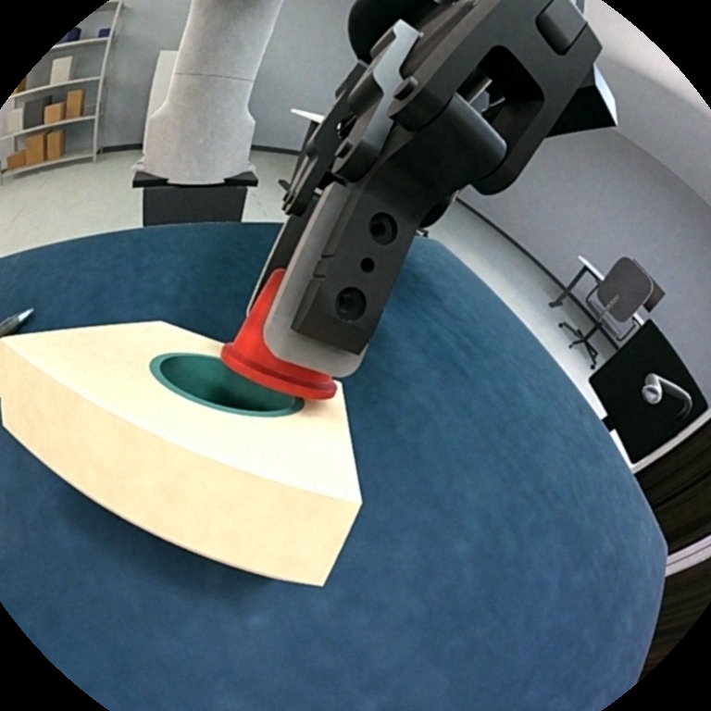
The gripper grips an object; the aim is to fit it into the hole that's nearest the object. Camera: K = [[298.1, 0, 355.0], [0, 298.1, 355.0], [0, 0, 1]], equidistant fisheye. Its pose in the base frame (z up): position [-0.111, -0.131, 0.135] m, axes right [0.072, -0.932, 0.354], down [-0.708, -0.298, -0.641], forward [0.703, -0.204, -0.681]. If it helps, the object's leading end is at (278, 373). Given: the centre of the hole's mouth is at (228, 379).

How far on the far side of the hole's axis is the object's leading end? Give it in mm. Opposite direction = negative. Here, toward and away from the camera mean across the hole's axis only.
+2.8

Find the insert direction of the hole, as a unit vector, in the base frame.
[-0.62, 0.00, -0.79]

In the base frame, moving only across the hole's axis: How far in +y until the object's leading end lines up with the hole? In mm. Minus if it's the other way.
+12.4

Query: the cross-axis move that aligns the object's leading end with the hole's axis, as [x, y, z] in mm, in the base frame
[-3.3, 12.4, 2.6]

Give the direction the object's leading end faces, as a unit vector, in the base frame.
[-0.63, 0.05, -0.77]

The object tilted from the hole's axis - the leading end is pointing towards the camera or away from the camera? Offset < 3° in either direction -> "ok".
ok

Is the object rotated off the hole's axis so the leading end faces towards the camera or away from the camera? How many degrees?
Towards, 1°

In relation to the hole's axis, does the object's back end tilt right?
Yes

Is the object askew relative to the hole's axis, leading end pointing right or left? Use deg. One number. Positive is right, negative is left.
-3

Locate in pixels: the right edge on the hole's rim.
(294, 398)

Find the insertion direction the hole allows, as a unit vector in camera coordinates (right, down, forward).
[-0.32, 0.94, 0.10]

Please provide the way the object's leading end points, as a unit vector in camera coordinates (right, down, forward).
[-0.37, 0.93, 0.07]

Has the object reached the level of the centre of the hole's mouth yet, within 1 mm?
No

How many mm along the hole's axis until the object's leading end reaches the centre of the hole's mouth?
4.7 mm

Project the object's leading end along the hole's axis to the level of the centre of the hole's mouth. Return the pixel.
(273, 389)
